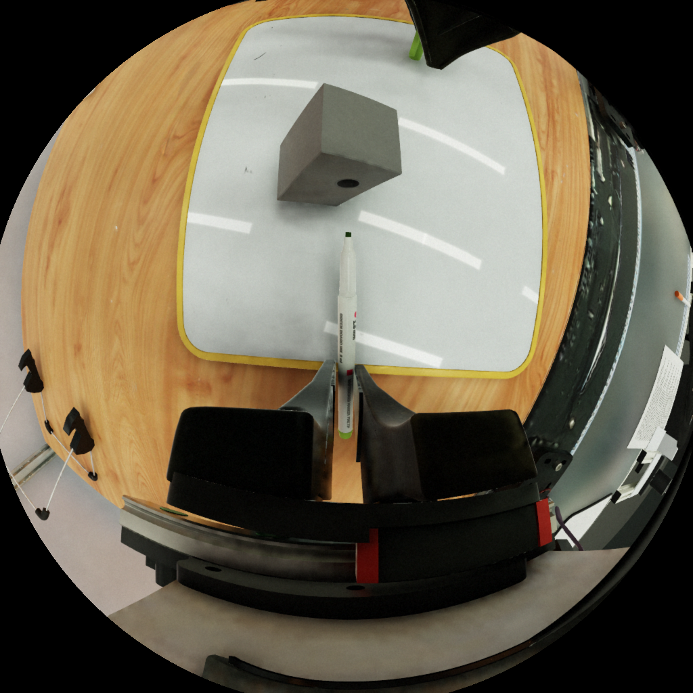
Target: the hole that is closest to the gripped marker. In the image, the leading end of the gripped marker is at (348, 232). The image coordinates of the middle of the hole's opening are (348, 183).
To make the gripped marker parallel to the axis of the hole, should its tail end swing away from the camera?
no
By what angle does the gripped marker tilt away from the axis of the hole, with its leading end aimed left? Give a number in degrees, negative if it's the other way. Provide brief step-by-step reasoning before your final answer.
Leading end at (348, 232)
50 mm back along its center line: (346, 326)
If it were straight, that would be at (348, 331)
The difference has a component of 1.8 px left
At about 1.9 px/mm, that's 1.8 / 1.9 = 0.9 mm
Its tail end leans asin(0.9 / 50) = 1° that way, so its leading end points right
Answer: -1
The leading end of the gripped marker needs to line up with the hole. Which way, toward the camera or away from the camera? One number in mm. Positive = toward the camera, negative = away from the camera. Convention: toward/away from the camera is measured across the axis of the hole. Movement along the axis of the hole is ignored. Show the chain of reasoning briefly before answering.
Leading end at (348, 232), hole at (348, 183)
Gap along the axis ≈ 24.0 mm
Pushed straight in, it lands at (348, 188)
Its miss has a component of 4.6 px away from the camera
Scale that way ≈ 0.73 px/mm
Offset = 4.6 / 0.73 = 6.3 mm
Answer: +6.3
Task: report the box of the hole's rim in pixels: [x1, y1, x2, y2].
[337, 179, 359, 187]
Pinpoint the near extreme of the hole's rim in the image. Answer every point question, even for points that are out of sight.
(348, 179)
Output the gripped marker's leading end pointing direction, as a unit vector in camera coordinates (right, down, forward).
[0.01, -0.91, -0.43]
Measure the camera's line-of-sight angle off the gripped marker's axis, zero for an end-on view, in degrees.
89°
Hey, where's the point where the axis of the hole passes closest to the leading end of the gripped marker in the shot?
(348, 229)
